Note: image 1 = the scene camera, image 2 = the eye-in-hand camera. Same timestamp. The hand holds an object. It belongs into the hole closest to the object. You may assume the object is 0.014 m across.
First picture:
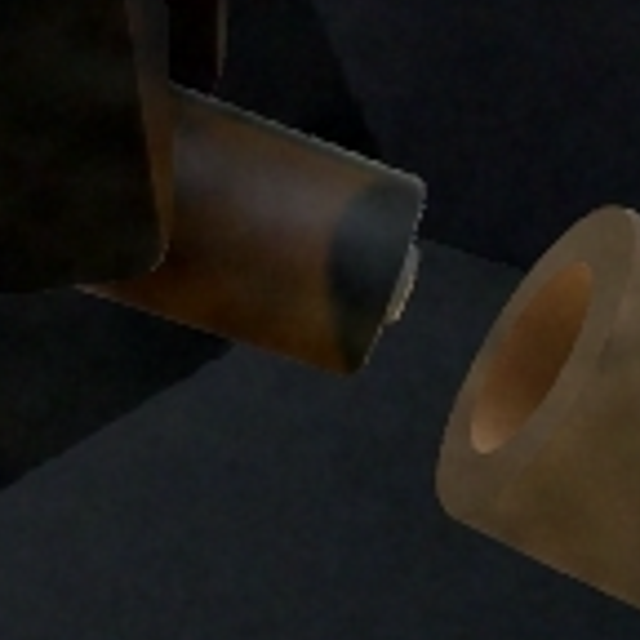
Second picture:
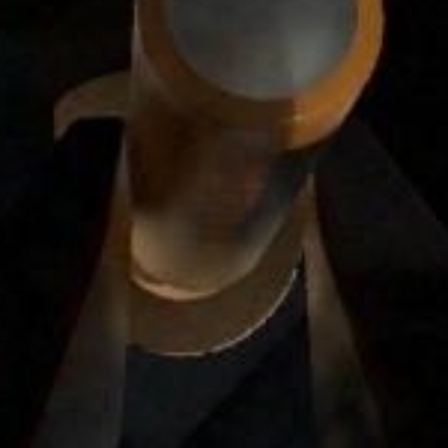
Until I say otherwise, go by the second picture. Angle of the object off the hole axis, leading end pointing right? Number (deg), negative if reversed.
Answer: +2

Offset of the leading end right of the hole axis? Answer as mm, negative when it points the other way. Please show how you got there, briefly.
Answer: Leading end at (196, 212), hole at (185, 215)
Gap along the axis ≈ 9.7 mm
Pushed straight in, it lands at (187, 213)
Its miss has a component of 1.9 px right
Scale that way ≈ 9.9 px/mm
Offset = 1.9 / 9.9 = 0.2 mm
Answer: +0.2

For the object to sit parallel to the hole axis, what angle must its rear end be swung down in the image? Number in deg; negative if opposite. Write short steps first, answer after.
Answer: Leading end at (196, 212)
50 mm back along its center line: (261, 4)
If it were straight, that would be at (291, 197)
The difference has a component of 194.1 px up in the image
At about 19.35 px/mm, that's 194.1 / 19.35 = 10.0 mm
Its rear end leans asin(10.0 / 50) = 12° that way, so its leading end points down in the image
Answer: +12
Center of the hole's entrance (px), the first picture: (529, 355)
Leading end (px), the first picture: (407, 287)
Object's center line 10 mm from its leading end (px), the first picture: (259, 233)
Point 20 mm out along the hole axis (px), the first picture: (267, 206)
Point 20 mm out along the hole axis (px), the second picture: (206, 213)
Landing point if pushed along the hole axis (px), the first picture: (528, 355)

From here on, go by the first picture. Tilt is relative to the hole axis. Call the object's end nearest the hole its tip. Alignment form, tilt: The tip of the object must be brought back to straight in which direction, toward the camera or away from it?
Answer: The tip must be brought back 6° away from the camera.

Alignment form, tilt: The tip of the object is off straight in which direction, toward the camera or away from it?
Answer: The tip is off straight by 6° toward the camera.
